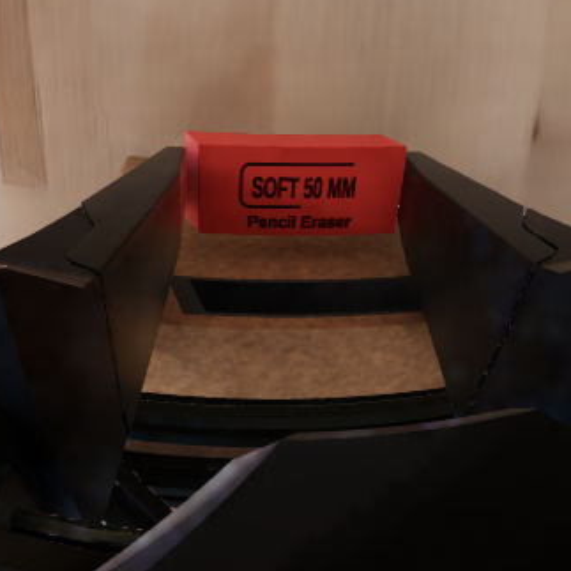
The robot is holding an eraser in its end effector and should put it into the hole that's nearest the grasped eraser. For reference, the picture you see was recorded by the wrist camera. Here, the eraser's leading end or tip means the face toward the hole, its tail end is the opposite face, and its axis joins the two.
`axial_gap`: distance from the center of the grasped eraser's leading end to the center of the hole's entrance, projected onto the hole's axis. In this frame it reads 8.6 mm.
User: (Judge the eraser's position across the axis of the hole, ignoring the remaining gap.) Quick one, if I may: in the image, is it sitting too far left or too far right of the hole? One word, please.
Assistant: left
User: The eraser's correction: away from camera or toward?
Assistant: Toward the camera.
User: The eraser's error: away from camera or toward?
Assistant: Away from the camera.
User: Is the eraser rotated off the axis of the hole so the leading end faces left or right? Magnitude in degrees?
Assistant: 0°
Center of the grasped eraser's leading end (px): [288, 227]
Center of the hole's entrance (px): [309, 297]
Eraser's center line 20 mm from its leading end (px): [294, 140]
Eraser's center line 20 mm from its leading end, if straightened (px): [294, 140]
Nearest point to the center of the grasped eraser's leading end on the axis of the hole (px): [313, 262]
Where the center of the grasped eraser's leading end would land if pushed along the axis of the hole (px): [285, 260]
